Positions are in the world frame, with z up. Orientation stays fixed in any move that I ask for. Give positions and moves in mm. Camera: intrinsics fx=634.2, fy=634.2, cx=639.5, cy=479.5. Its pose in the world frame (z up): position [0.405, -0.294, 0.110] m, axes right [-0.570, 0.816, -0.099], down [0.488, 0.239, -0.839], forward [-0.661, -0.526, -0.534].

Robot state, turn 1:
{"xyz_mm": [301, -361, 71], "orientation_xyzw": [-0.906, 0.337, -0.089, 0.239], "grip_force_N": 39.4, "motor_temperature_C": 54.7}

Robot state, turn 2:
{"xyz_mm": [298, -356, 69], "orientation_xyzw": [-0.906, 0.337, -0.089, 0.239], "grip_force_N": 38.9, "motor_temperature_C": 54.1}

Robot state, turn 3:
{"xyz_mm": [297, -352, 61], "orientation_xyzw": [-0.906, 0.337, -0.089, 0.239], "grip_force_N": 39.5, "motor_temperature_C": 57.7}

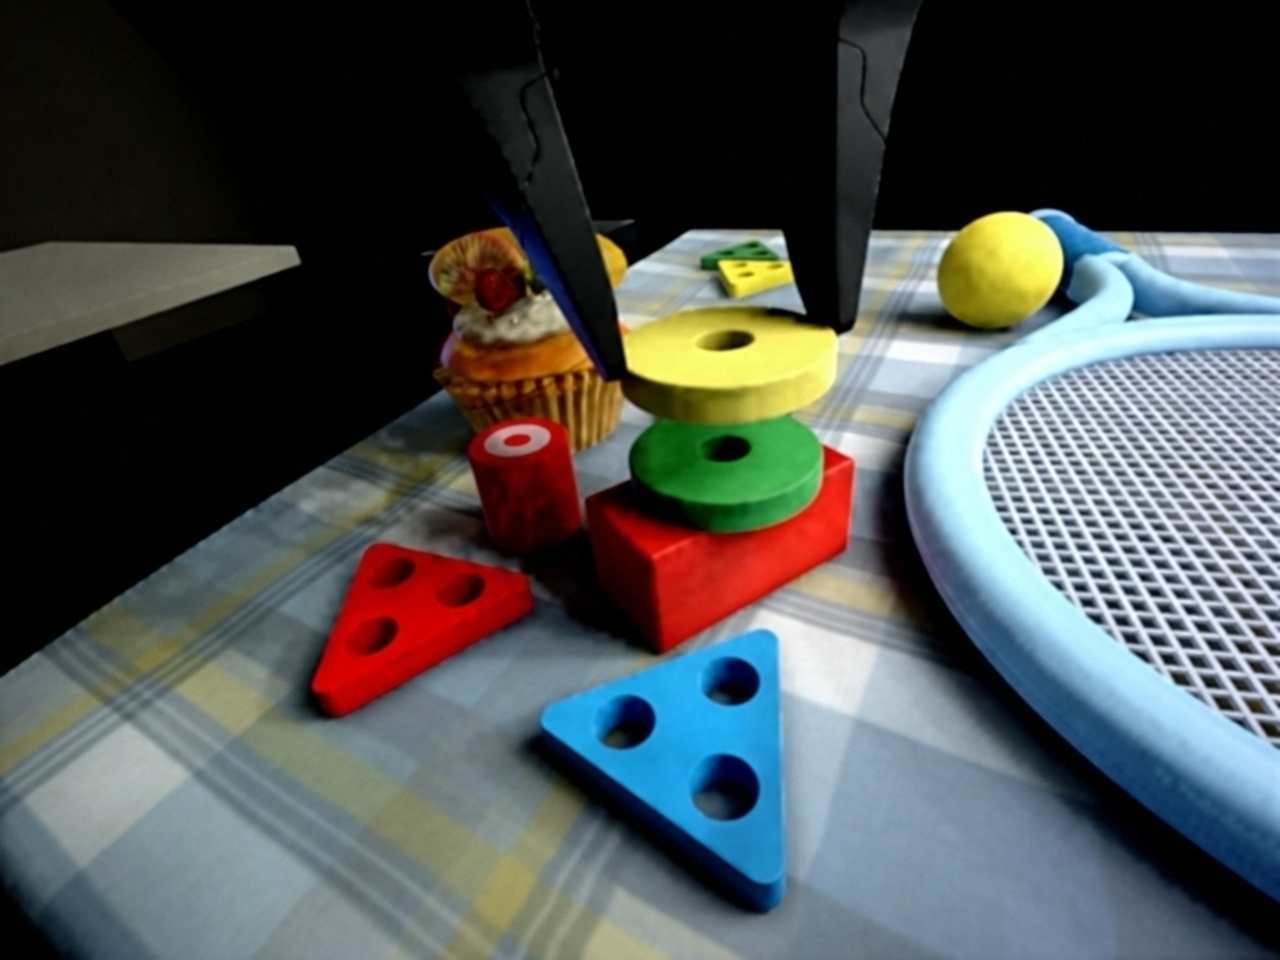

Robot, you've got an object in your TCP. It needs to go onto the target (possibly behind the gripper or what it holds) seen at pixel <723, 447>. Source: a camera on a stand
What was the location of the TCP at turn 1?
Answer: [301, -361, 71]

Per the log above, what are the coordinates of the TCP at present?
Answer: [297, -352, 61]

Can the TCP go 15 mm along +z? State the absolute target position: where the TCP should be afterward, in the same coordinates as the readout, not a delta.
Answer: [297, -352, 76]
